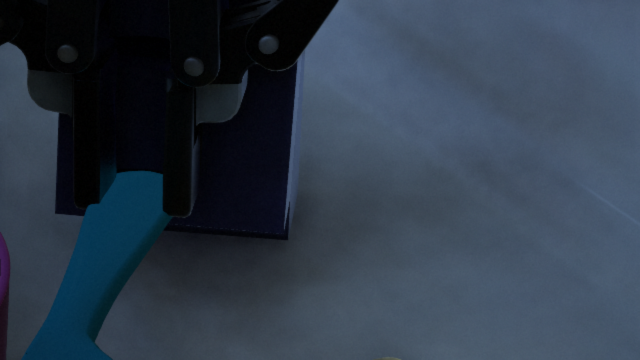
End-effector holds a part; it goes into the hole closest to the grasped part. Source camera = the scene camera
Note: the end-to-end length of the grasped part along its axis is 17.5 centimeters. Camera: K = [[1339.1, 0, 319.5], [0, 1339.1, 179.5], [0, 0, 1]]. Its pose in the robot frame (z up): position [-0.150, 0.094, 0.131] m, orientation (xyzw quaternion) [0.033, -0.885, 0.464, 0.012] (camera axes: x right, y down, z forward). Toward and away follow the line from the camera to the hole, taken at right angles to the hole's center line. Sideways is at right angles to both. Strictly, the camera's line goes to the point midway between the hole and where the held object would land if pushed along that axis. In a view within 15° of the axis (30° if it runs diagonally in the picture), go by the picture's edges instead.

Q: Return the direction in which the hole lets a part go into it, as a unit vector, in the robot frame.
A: [0.00, -0.94, -0.34]
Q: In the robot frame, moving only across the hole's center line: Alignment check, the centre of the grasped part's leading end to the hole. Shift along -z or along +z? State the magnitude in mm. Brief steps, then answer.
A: Move right ≈ 0.4 mm, along [-0.88, 0.16, -0.44]
Move to the far side ≈ 2.8 mm, along [0.47, 0.30, -0.83]
z: 0.4 × -0.44 + 2.8 × -0.83 = -2.5 mm
=> -z, 2.5 mm
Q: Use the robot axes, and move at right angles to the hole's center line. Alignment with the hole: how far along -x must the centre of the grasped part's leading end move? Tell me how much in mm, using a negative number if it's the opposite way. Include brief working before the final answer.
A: Move right ≈ 0.4 mm, along [-0.88, 0.16, -0.44]
Move to the far side ≈ 2.8 mm, along [0.47, 0.30, -0.83]
x: 0.4 × -0.88 + 2.8 × 0.47 = 1.0 mm
=> -1.0
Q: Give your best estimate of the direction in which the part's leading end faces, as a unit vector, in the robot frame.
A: [-0.02, -0.97, -0.26]
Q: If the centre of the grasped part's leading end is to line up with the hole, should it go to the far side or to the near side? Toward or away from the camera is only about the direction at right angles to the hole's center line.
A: far side
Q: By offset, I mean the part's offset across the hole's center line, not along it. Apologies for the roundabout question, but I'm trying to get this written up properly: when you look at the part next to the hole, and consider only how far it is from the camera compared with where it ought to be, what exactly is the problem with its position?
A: It's too close to the camera
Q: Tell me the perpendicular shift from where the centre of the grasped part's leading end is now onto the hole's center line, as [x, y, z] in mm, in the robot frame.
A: [1.0, 0.9, -2.5]
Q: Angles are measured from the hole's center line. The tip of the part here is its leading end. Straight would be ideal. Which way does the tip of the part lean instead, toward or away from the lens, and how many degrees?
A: Toward the lens, 5°
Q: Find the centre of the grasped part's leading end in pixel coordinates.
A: [146, 178]
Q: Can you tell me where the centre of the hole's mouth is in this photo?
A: [144, 184]
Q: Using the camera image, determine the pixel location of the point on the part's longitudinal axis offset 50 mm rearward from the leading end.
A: [110, 246]
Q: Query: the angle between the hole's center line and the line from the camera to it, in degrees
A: 17°
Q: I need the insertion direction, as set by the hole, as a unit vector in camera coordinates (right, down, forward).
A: [0.03, -0.25, 0.97]
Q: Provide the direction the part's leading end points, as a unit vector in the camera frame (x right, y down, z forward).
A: [0.05, -0.33, 0.94]
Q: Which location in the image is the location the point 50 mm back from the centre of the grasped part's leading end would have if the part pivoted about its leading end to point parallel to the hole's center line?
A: [115, 229]
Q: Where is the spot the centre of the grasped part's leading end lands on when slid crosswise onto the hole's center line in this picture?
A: [143, 187]
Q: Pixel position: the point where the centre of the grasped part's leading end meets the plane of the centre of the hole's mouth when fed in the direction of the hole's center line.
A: [148, 175]
